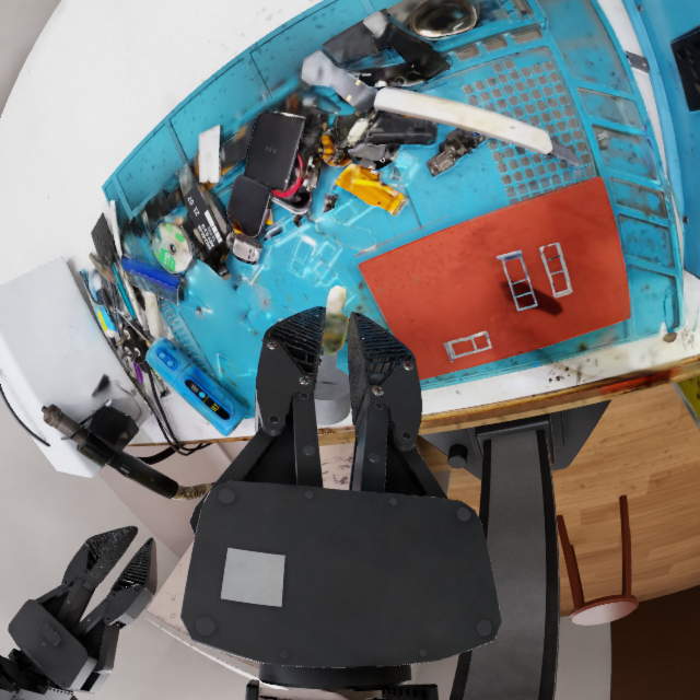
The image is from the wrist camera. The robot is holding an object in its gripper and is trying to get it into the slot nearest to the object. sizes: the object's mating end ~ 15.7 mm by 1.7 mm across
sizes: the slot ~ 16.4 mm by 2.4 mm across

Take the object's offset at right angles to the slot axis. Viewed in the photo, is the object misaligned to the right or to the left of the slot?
Right
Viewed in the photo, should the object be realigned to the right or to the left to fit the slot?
Left
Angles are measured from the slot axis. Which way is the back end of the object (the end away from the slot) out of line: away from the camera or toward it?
Away from the camera
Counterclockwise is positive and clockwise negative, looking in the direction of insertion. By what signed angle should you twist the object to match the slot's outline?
-6.6°
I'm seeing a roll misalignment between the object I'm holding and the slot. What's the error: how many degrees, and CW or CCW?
6.6° CCW
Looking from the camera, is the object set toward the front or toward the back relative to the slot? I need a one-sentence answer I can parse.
It is set toward the back.
